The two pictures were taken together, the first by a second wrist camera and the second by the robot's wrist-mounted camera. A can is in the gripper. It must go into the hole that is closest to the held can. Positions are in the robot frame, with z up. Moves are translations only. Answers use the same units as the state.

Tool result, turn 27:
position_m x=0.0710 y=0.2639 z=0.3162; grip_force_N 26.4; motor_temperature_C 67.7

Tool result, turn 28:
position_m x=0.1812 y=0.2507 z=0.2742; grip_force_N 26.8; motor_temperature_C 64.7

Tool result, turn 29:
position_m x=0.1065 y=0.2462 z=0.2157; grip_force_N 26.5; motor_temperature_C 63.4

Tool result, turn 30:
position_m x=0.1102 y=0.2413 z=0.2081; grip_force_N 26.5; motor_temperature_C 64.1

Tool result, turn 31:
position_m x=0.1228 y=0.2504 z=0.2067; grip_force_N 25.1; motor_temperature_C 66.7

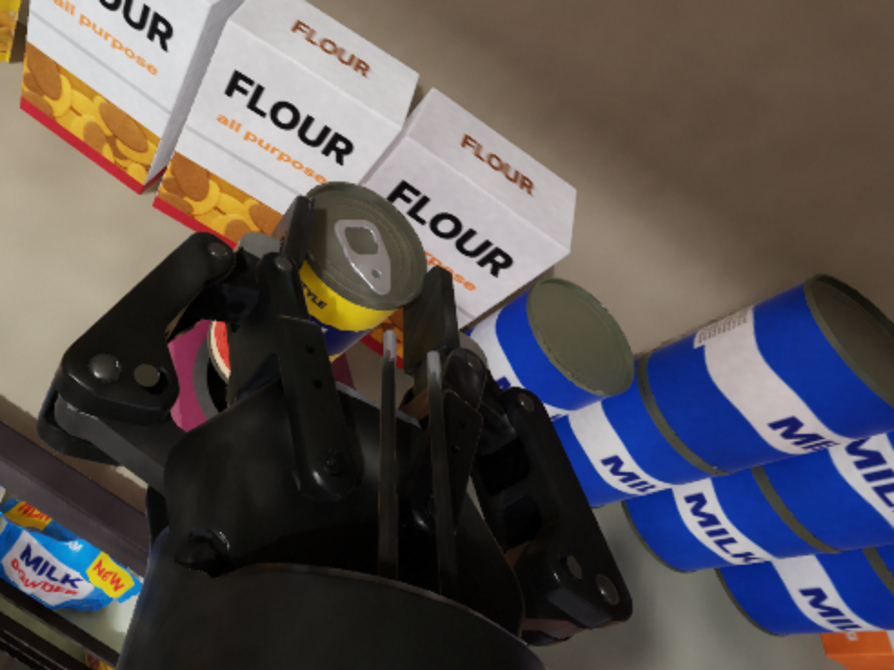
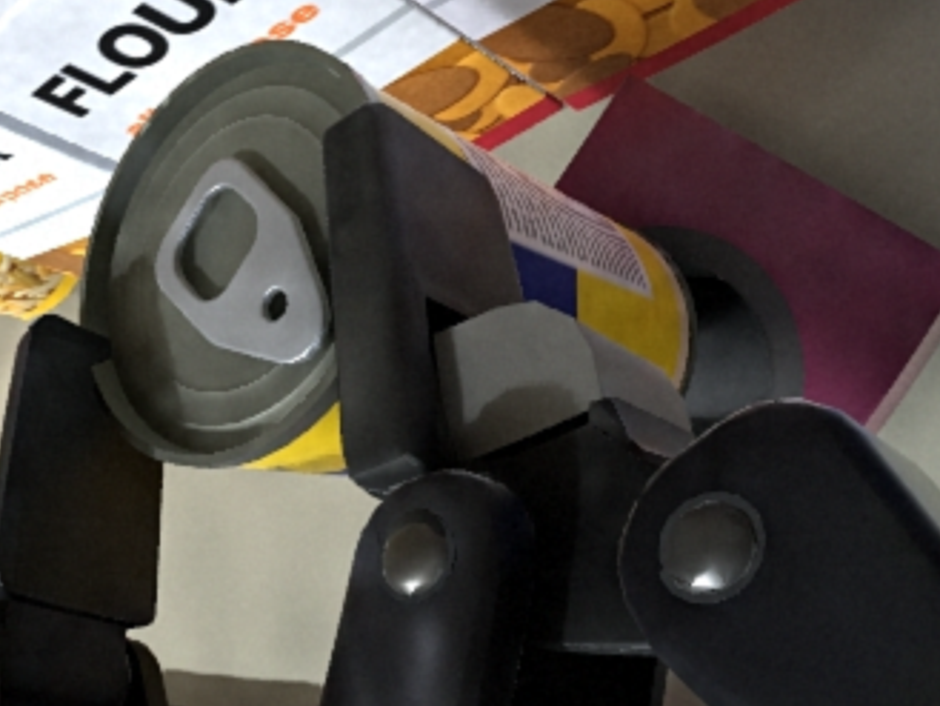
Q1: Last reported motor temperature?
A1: 66.7 C
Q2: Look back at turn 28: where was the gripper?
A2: x=0.1812 y=0.2507 z=0.2742
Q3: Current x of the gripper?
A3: 0.1228 m
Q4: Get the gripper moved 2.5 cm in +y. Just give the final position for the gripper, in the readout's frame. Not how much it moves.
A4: x=0.1228 y=0.2754 z=0.2067
